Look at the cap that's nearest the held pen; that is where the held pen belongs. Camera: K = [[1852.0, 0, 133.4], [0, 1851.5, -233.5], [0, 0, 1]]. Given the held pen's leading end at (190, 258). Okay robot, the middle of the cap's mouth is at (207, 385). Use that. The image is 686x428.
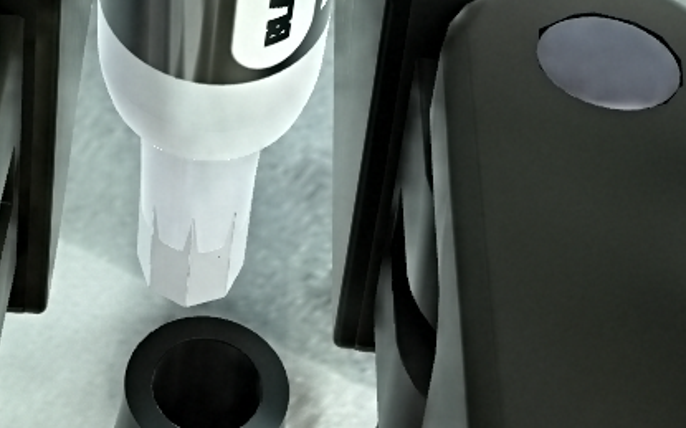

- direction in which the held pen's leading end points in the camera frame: [-0.02, 0.69, 0.72]
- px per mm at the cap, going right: 10.9
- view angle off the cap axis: 34.6°
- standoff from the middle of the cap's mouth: 19.2 mm
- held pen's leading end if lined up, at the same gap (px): (223, 252)
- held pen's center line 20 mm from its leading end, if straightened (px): (207, 97)
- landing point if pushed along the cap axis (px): (175, 391)

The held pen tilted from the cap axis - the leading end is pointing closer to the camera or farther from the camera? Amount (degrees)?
9.1° farther

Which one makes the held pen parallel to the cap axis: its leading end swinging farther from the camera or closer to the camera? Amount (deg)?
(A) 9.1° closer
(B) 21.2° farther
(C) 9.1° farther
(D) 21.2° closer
A

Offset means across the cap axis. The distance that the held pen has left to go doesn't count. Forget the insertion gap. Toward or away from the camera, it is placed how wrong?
Too much toward the camera

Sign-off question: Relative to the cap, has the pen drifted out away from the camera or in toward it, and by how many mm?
In toward the camera, 1.1 mm

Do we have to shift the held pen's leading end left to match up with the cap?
no

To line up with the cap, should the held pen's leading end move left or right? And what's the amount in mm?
2.8 mm right
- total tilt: 9.1°
